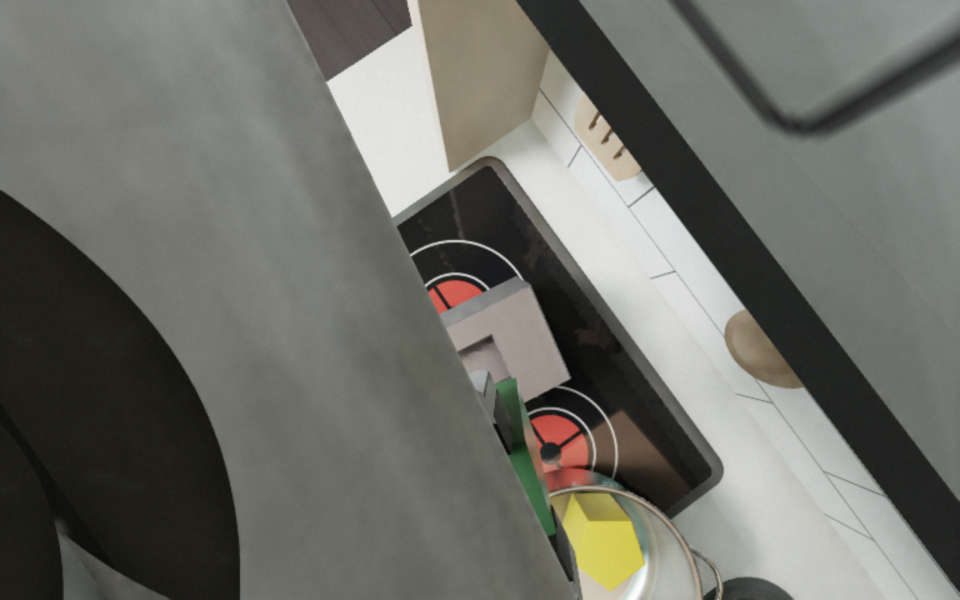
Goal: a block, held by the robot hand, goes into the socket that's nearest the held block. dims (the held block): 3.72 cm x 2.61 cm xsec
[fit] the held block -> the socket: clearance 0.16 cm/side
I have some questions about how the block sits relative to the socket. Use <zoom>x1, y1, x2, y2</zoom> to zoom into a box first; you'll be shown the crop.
<zoom>340, 280, 620, 560</zoom>
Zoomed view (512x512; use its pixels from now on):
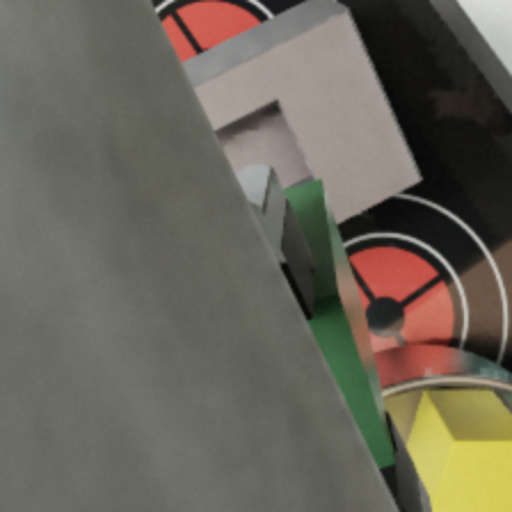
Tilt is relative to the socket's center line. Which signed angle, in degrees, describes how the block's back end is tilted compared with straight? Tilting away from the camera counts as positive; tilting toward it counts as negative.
-5°
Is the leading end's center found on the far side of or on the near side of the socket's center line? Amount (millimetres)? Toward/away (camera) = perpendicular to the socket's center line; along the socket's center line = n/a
near side, 12.5 mm
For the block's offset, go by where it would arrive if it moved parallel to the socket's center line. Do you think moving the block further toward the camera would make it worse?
Yes
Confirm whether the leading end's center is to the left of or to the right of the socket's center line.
left
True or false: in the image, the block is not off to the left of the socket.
False
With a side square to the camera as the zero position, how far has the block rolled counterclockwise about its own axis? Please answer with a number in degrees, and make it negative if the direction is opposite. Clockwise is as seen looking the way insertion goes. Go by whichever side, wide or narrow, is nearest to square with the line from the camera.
+23
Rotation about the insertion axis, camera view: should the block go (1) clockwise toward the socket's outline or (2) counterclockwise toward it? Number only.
2
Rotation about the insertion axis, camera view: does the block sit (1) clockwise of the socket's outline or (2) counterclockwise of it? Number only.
1
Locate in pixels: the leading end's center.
(243, 274)
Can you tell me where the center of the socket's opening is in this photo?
(233, 178)
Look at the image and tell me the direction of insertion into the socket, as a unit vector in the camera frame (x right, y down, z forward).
[-0.17, -0.20, 0.96]
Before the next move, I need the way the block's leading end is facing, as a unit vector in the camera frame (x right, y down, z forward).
[0.03, -0.19, 0.98]
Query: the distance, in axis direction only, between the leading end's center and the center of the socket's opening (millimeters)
68.4 mm
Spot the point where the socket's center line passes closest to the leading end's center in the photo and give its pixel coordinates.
(286, 324)
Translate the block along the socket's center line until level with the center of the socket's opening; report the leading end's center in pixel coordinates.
(203, 142)
